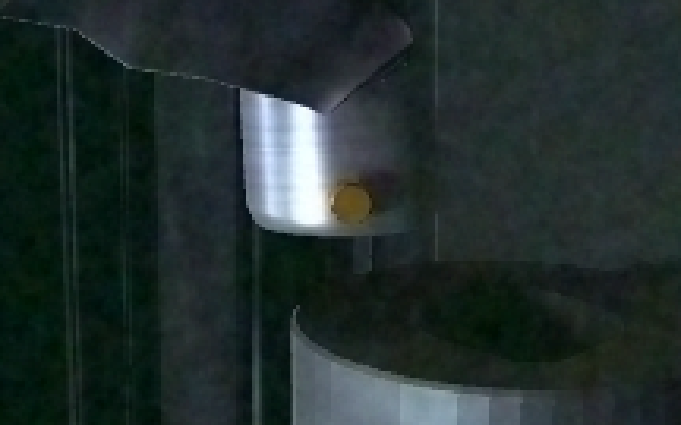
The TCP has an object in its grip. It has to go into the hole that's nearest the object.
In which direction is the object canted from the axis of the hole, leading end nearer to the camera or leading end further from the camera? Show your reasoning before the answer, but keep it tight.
If it were straight, the object would be seen about 75° from end-on
It's seen about 79° from end-on
Its tail end leans 79 - 75 = 4° further from the camera, so its leading end points nearer to the camera
Answer: Nearer
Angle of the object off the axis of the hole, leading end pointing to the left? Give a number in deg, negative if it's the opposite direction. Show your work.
Leading end at (344, 220)
10 mm back along its center line: (339, 122)
If it were straight, that would be at (344, 124)
The difference has a component of 4.6 px to the left
At about 10.05 px/mm, that's 4.6 / 10.05 = 0.5 mm
Its tail end leans asin(0.5 / 10) = 3° that way, so its leading end points to the right
Answer: -3
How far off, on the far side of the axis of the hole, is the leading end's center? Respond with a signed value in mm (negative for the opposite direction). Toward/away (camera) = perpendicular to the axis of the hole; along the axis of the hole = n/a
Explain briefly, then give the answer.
Leading end at (344, 220), hole at (519, 320)
Gap along the axis ≈ 9.1 mm
Pushed straight in, it lands at (344, 305)
Its miss has a component of 9.7 px further from the camera
Scale that way ≈ 2.78 px/mm
Offset = 9.7 / 2.78 = 3.5 mm
Answer: 3.5
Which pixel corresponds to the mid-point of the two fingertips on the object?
(379, 39)
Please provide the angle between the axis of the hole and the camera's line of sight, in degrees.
73°
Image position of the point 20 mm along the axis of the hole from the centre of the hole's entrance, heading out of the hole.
(524, 131)
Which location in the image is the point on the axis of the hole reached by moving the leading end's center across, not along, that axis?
(521, 236)
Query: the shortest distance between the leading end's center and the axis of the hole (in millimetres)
18.4 mm
